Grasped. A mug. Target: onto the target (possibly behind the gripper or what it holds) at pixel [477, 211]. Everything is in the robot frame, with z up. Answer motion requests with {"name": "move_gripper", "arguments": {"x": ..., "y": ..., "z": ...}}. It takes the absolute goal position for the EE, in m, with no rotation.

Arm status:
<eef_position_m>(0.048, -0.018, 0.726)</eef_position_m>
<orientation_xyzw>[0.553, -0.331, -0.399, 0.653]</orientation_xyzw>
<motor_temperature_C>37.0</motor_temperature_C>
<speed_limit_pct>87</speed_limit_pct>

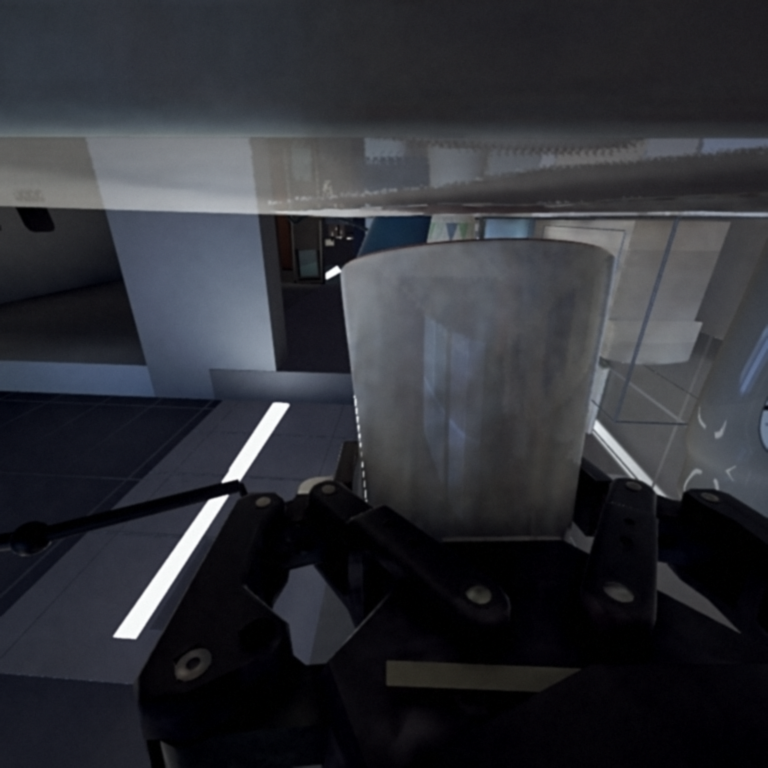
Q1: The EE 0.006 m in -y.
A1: {"name": "move_gripper", "arguments": {"x": 0.048, "y": -0.024, "z": 0.726}}
